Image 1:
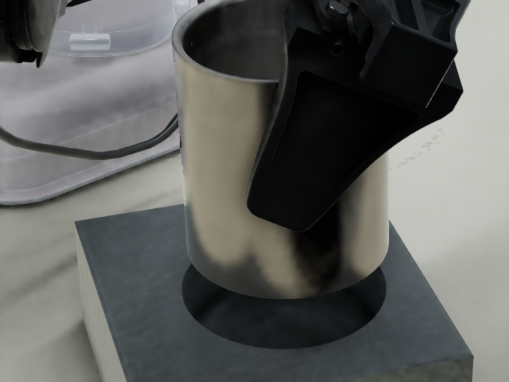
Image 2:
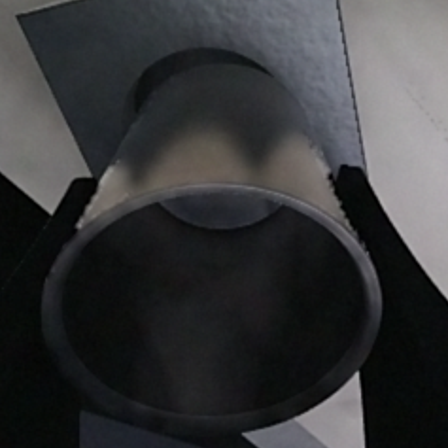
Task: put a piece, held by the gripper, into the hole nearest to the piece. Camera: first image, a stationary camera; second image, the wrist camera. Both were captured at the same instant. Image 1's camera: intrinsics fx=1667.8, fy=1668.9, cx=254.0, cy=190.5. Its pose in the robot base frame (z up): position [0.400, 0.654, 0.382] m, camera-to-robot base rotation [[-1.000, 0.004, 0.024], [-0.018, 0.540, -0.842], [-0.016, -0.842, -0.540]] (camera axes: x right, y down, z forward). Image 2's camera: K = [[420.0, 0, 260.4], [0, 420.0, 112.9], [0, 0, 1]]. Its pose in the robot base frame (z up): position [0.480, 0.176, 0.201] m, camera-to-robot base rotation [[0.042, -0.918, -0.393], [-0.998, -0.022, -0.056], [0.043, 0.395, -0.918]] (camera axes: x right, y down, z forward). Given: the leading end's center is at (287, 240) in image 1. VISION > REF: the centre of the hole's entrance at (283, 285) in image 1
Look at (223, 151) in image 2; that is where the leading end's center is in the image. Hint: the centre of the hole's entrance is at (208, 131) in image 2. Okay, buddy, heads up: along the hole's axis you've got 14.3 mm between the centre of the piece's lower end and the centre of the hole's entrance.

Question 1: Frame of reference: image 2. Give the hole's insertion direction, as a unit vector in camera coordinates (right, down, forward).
[-0.04, -0.40, 0.92]
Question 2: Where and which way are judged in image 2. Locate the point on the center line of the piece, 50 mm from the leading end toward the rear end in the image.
(219, 235)
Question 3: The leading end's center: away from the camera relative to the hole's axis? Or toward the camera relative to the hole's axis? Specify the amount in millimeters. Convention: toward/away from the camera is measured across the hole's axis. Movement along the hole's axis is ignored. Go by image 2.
Away, 1 mm
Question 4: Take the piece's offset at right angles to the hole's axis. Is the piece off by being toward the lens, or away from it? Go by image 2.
Away from the lens, 1 mm.
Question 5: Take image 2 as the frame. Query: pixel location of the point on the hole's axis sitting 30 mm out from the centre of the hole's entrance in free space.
(202, 169)
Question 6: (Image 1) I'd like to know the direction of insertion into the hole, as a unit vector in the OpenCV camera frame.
[0.02, 0.84, 0.54]
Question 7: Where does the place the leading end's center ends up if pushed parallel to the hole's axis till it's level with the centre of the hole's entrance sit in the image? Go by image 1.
(287, 274)
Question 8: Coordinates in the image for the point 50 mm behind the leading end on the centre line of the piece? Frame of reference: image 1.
(283, 112)
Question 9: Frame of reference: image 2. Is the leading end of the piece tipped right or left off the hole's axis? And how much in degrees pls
Left, 1°
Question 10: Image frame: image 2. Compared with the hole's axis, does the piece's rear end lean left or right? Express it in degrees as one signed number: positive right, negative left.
+1
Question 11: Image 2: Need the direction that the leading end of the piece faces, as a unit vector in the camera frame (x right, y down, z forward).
[-0.06, -0.38, 0.92]
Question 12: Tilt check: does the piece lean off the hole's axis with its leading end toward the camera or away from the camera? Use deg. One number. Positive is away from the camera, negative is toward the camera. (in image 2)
+1
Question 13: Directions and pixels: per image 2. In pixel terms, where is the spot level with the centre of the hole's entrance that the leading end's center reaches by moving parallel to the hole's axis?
(224, 134)
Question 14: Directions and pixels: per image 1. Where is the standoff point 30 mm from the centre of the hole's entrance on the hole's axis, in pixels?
(283, 212)
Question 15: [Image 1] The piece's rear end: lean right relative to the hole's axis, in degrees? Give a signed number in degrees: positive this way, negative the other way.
-1
